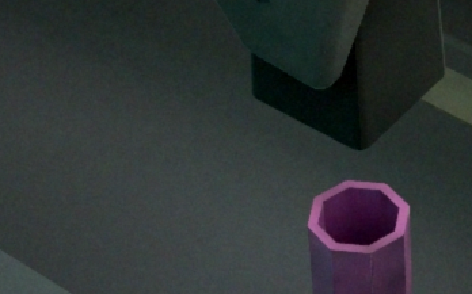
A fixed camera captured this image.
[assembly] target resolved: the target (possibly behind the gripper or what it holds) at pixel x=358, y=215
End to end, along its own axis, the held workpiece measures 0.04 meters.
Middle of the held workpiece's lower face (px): (349, 82)
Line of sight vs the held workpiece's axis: 47°
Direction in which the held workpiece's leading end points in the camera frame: [0.02, 0.71, 0.70]
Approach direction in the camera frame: [0.02, 0.72, 0.69]
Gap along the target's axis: 28 mm
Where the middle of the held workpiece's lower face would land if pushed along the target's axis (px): (357, 224)
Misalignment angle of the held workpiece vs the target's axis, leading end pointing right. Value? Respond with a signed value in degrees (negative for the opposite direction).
0
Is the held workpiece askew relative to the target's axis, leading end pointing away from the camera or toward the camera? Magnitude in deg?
1° away
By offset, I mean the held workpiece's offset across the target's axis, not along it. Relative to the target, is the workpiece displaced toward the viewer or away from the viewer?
Toward the viewer
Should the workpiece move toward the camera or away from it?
away
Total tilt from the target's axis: 1°
